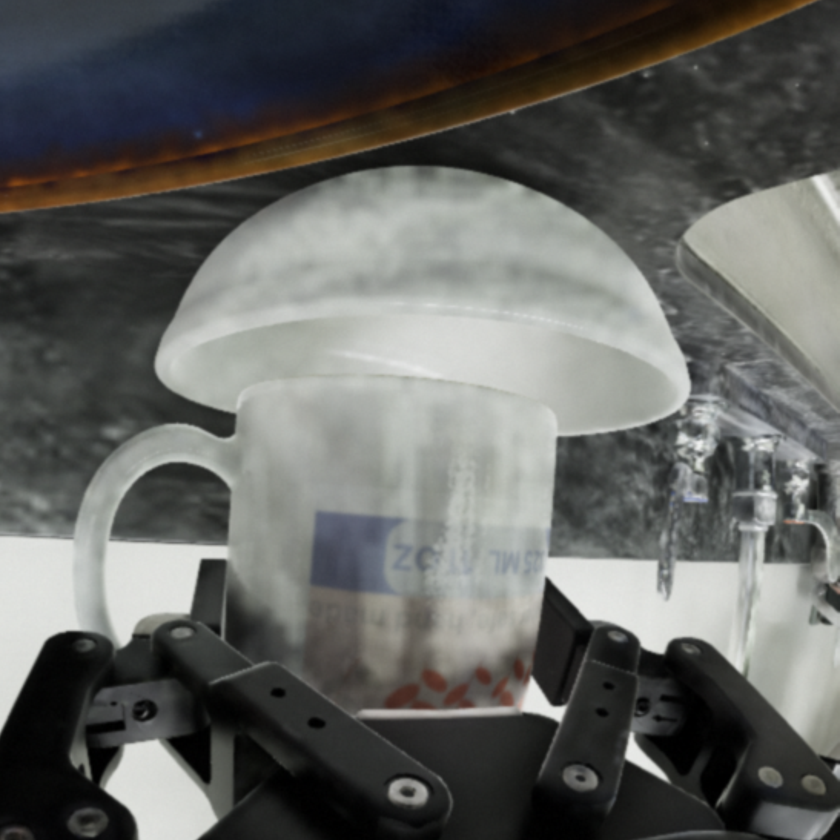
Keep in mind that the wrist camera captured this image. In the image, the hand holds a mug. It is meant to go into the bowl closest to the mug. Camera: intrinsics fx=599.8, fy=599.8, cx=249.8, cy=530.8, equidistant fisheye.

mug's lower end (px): (397, 406)
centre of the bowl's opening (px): (422, 399)
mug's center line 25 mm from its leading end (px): (391, 503)
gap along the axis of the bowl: 3.9 mm
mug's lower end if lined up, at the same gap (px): (422, 413)
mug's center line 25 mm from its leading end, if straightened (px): (393, 503)
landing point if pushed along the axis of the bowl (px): (398, 391)
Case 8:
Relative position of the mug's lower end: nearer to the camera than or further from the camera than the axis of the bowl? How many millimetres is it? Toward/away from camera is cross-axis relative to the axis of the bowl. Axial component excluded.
8.1 mm nearer
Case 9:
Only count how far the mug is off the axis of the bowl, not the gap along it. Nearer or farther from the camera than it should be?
nearer
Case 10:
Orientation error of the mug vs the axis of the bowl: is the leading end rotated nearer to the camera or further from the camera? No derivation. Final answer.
nearer
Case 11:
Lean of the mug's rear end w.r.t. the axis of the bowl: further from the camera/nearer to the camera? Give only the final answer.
further
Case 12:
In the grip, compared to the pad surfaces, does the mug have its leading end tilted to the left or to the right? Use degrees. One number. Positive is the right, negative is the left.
+2
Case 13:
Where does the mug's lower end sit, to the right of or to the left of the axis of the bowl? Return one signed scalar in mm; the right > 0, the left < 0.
-6.6
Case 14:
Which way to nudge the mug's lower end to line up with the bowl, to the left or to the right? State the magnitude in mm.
6.6 mm right
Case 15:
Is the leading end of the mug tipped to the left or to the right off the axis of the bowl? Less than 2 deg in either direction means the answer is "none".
none
